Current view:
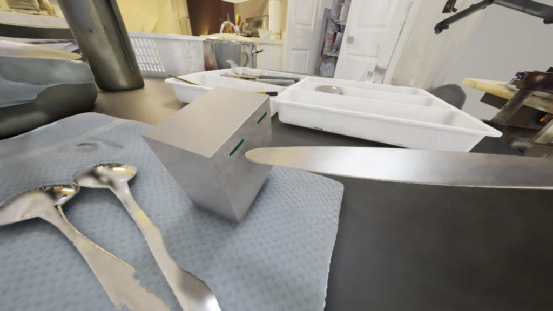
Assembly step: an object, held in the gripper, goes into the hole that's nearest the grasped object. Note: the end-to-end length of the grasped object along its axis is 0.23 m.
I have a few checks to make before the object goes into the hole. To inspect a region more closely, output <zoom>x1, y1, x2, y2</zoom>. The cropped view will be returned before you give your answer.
<zoom>200, 80, 330, 210</zoom>
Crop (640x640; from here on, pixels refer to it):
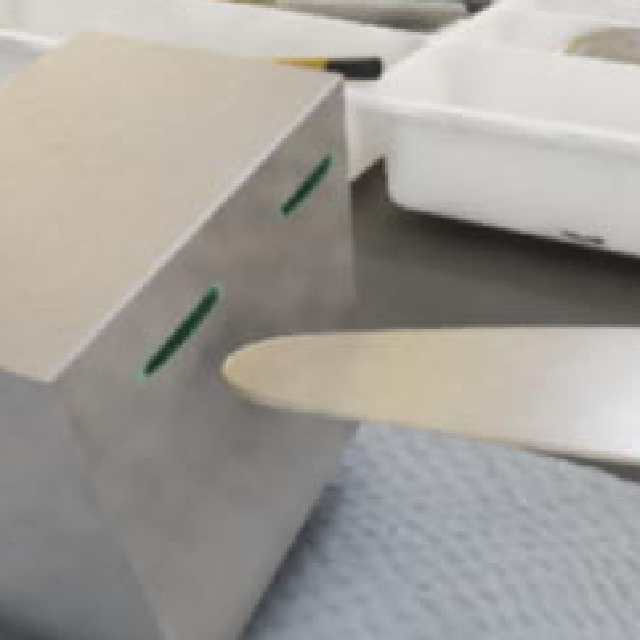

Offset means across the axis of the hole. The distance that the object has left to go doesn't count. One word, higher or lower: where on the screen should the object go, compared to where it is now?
higher

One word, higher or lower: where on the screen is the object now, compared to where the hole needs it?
lower

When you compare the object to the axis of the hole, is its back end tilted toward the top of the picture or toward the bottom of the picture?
Up

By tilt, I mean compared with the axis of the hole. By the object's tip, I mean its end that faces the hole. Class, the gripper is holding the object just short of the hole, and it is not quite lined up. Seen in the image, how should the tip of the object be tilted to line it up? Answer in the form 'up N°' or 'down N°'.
up 12°

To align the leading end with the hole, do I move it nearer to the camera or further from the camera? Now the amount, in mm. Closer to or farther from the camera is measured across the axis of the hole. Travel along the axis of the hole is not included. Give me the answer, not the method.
5 mm nearer

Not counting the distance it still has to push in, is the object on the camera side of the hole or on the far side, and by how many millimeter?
On the far side, 5 mm.

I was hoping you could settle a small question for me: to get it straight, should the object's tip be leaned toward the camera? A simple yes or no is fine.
Yes

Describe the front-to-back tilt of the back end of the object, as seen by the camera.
Leaning toward the camera

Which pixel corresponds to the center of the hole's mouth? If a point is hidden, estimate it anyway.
[183, 332]

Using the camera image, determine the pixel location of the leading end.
[222, 366]

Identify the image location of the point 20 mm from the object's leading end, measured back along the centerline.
[411, 378]

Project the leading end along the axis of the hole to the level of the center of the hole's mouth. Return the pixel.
[201, 359]

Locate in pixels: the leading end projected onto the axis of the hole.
[206, 338]

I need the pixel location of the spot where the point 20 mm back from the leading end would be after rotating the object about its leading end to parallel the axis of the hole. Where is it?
[405, 421]
